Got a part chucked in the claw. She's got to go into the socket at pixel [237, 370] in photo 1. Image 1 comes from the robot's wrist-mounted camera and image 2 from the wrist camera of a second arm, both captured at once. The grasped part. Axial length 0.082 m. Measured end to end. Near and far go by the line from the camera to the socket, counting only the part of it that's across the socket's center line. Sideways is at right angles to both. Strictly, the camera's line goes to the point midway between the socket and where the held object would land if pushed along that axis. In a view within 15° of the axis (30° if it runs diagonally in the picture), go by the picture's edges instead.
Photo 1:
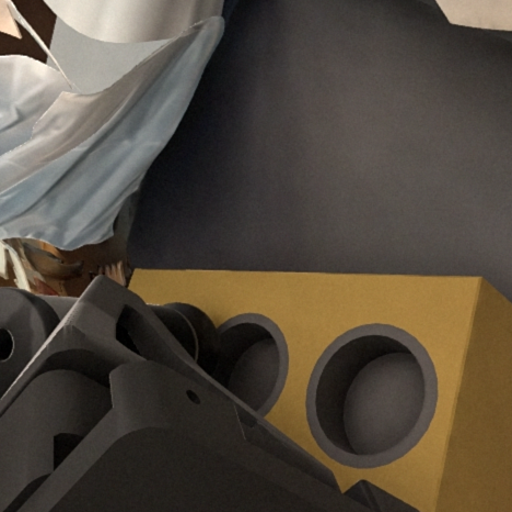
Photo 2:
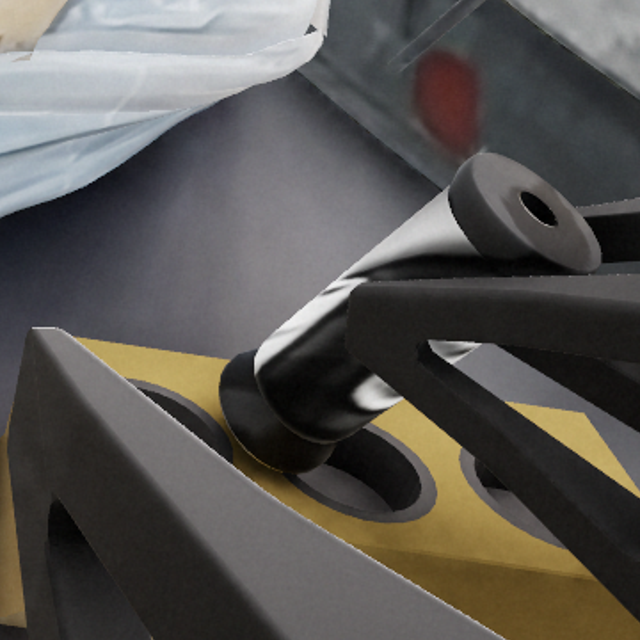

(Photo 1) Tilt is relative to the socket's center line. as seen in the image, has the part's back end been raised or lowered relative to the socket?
it's been lowered.

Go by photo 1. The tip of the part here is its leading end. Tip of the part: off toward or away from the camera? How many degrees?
Away, 19.6°

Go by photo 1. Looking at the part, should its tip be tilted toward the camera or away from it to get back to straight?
toward

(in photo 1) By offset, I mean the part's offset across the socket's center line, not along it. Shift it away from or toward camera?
Toward
